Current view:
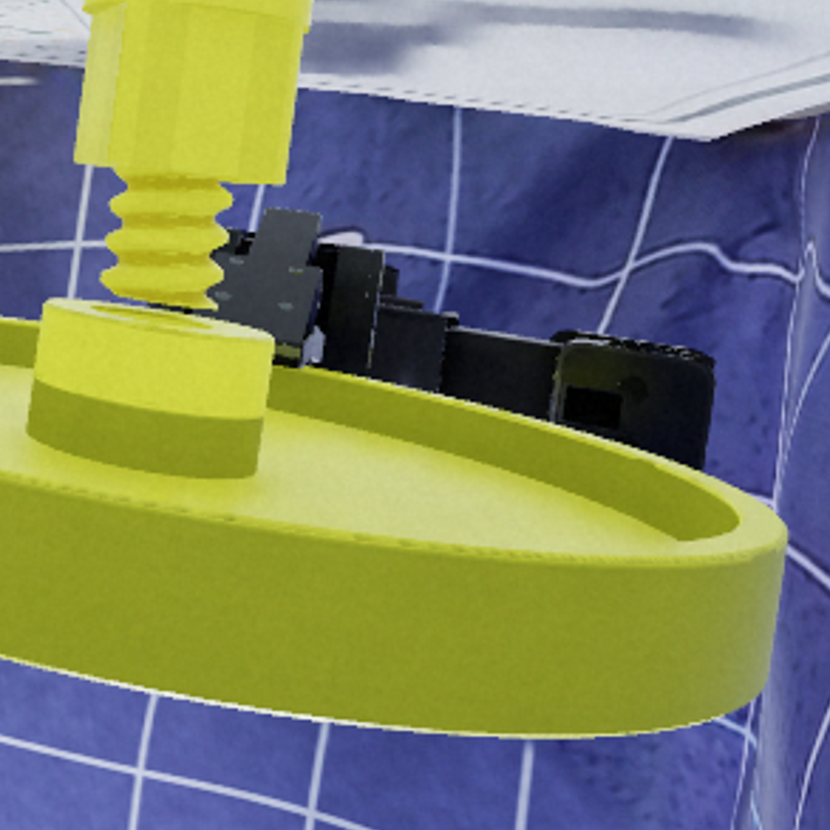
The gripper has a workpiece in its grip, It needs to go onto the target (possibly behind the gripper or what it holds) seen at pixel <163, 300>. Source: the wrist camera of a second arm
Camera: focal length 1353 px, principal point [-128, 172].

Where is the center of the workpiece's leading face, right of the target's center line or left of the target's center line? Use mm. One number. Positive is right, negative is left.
-1
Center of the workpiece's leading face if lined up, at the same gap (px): [161, 315]
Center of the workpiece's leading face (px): [157, 317]
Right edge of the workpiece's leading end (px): [275, 336]
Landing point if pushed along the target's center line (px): [159, 302]
